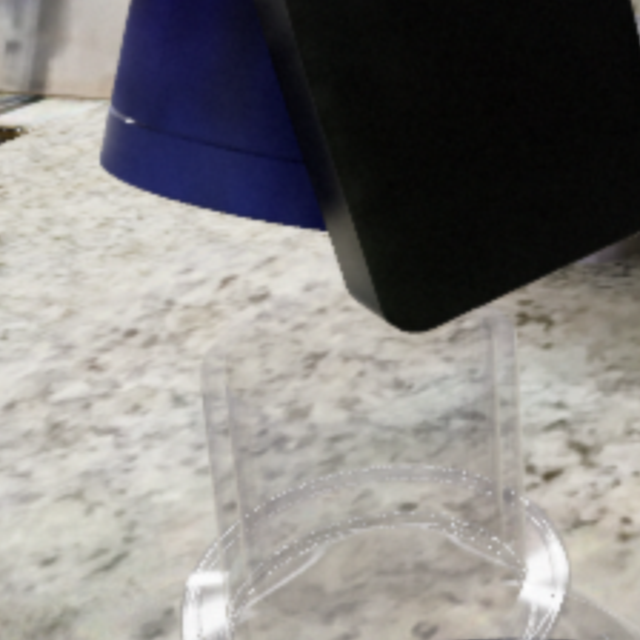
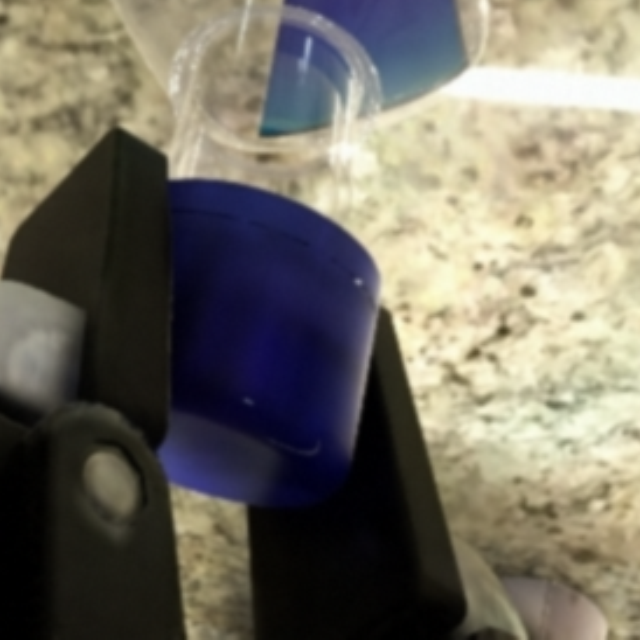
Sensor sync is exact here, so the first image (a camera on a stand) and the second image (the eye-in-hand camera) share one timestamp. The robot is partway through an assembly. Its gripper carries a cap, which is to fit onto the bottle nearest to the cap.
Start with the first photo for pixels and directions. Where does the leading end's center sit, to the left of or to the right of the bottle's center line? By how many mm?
2.5 mm left
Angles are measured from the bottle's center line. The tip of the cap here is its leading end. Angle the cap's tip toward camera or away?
away
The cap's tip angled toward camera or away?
toward
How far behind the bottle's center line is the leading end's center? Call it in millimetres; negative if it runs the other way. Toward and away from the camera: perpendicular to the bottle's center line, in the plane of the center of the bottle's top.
-2.9
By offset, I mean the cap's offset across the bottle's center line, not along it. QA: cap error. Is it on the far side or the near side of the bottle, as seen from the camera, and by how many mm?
Near side, 2.9 mm
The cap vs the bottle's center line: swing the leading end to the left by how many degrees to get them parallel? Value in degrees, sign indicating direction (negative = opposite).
-14.5
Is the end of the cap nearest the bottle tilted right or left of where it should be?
left
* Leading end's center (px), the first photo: (316, 191)
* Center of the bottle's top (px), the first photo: (361, 349)
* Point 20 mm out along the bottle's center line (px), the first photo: (343, 110)
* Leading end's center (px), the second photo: (247, 254)
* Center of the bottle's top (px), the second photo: (256, 190)
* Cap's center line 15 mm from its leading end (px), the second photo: (211, 385)
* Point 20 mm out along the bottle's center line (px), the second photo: (234, 313)
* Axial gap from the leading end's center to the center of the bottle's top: 14.7 mm
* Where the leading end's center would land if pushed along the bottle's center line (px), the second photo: (261, 169)
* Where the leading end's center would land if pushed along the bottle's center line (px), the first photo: (331, 370)
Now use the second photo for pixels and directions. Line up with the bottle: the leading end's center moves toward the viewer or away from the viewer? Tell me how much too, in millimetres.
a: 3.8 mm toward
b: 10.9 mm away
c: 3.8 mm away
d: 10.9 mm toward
c
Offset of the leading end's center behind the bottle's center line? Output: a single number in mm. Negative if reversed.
-3.8
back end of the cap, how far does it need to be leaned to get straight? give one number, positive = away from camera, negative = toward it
-17.0°
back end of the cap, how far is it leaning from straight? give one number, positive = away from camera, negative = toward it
+17.0°
